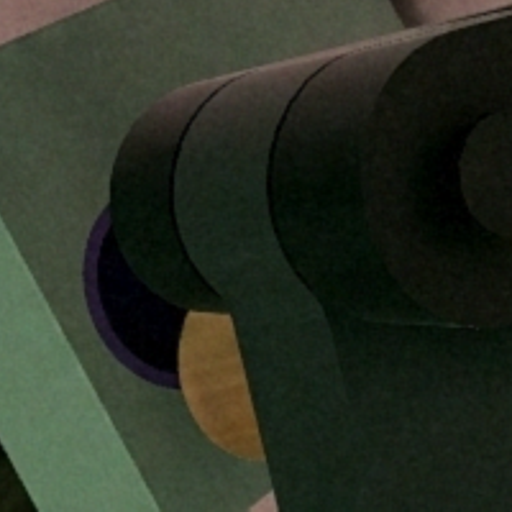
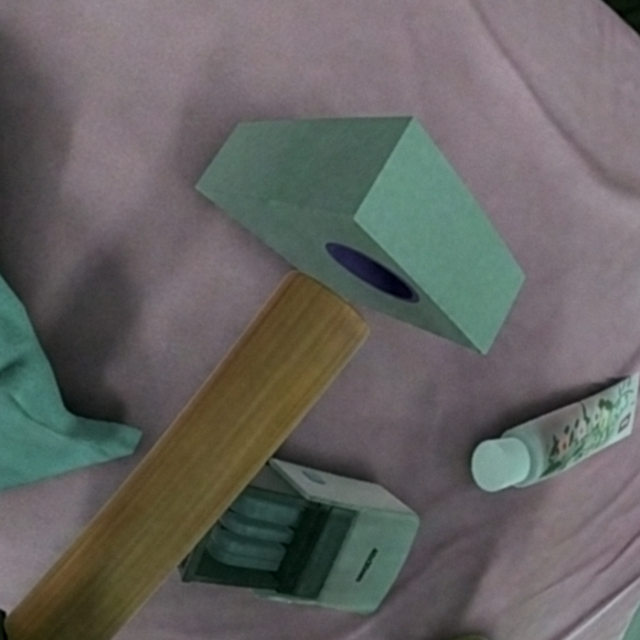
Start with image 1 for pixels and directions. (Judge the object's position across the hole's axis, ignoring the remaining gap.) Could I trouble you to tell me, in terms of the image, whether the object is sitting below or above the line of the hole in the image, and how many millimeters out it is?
Below, 15 mm

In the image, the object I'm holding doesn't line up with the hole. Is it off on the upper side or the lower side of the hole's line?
lower

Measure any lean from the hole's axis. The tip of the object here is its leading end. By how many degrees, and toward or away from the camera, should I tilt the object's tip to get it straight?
4 degrees, away from the camera.

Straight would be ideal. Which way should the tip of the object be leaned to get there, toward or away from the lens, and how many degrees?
Away from the lens, 4°

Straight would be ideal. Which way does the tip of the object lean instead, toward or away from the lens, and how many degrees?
Toward the lens, 4°

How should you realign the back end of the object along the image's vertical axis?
Tilt it up

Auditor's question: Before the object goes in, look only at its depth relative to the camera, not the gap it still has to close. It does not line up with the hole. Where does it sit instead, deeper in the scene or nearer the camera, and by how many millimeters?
Nearer the camera, 4 mm
